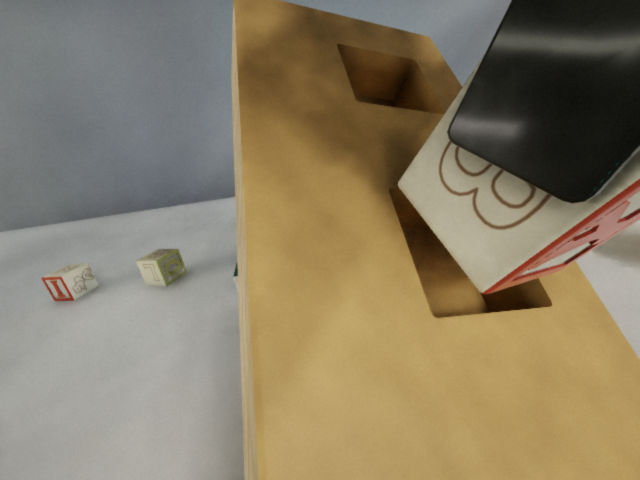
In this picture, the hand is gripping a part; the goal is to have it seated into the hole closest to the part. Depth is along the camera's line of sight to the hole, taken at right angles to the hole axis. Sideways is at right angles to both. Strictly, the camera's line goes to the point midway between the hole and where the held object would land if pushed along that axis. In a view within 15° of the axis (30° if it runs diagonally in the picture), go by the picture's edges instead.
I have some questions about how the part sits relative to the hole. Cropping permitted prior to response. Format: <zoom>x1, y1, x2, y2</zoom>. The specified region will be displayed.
<zoom>290, 110, 630, 450</zoom>
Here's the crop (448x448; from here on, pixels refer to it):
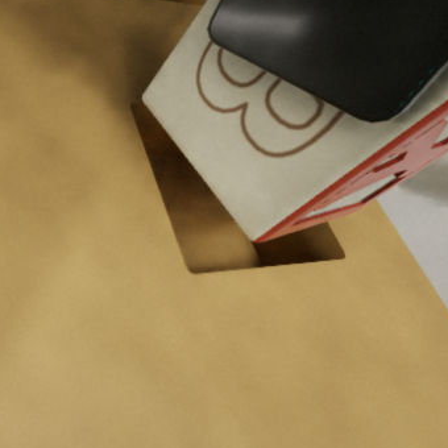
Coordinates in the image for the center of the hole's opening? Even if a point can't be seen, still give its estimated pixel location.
x=233, y=177
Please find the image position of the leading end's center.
x=244, y=156
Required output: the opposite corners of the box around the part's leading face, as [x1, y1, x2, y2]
[136, 98, 352, 247]
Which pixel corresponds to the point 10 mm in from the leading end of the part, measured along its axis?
x=289, y=114
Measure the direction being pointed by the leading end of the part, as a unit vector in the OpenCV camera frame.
[-0.35, 0.64, 0.69]
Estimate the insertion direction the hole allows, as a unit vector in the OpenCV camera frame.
[-0.26, 0.52, 0.81]
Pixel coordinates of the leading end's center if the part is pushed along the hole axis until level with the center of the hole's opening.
x=227, y=170
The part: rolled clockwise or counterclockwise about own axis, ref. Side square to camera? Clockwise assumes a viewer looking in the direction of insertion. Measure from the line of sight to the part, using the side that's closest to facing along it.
clockwise
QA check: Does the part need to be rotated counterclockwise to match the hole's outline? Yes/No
No
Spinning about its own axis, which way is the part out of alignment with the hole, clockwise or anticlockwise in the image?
It's out anticlockwise.
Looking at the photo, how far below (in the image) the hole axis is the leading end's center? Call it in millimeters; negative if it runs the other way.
-1.6
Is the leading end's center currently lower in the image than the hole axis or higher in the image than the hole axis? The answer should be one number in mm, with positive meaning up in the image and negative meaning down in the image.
1.6
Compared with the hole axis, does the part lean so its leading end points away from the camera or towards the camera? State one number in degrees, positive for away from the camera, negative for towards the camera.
-10
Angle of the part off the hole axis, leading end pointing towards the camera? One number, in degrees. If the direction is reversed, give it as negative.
10
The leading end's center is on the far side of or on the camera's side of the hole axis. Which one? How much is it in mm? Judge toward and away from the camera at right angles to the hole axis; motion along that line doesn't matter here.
0.0 mm
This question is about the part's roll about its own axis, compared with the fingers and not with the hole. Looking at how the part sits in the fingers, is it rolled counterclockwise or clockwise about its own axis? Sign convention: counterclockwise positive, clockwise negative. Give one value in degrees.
-9
